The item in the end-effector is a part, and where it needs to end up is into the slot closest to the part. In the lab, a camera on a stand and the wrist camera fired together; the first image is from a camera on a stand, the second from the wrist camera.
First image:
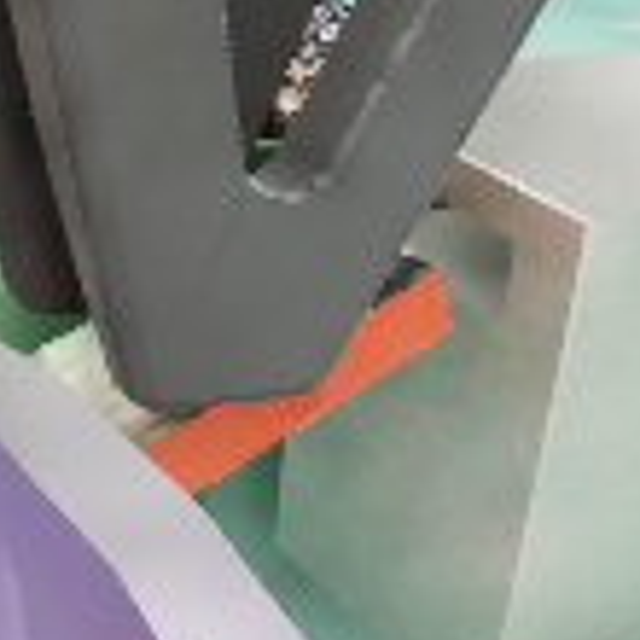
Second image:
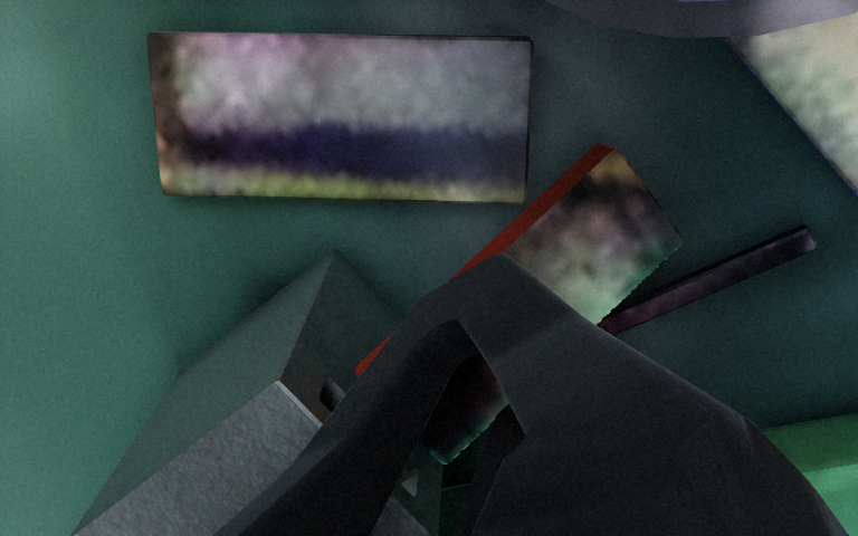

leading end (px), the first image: [372, 264]
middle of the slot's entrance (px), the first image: [423, 232]
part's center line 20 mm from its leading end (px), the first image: [161, 389]
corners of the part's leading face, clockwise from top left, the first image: [298, 205], [438, 262], [456, 330], [316, 266]
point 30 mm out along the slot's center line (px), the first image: [78, 304]
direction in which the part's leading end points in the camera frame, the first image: [0.72, -0.38, 0.58]
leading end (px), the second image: [398, 419]
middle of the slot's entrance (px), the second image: [370, 435]
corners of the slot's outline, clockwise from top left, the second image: [326, 373], [418, 469], [415, 498], [318, 399]
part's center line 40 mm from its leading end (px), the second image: [606, 225]
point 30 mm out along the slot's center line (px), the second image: [545, 311]
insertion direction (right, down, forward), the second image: [-0.76, 0.58, 0.27]
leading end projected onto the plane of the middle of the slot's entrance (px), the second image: [380, 432]
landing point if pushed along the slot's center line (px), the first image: [405, 257]
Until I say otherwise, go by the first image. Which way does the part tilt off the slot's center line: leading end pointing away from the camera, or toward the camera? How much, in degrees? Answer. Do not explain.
toward, 9°
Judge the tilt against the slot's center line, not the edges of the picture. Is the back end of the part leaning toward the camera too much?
No
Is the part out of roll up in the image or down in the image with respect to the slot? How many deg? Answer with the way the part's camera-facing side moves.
up, 10°
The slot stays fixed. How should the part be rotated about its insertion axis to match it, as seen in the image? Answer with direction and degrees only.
clockwise 10 degrees
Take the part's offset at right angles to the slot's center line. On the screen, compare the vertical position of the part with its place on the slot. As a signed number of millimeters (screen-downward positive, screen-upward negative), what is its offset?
+2 mm
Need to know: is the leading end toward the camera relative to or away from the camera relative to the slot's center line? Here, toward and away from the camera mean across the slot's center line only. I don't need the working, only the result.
away
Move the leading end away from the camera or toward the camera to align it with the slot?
toward
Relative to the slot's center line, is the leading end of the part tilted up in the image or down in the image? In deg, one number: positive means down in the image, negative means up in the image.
-16
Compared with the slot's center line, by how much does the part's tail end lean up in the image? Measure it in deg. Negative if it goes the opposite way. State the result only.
-16
